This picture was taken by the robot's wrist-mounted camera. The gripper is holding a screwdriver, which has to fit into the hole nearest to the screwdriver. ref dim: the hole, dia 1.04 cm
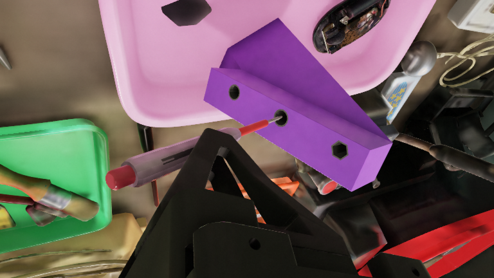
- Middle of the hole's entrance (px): [280, 118]
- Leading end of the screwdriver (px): [281, 116]
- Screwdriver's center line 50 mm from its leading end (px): [240, 132]
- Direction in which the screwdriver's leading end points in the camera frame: [0.55, -0.23, 0.80]
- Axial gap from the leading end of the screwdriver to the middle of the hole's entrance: 3.3 mm
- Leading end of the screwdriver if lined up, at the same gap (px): [278, 118]
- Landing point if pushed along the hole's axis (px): [284, 116]
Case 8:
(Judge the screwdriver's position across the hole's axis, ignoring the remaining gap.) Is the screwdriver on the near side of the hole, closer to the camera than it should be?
Yes
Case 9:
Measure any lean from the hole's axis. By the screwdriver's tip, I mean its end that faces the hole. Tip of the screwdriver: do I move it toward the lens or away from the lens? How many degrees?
Toward the lens, 7°
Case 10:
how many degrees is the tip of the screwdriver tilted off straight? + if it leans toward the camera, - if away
-7°
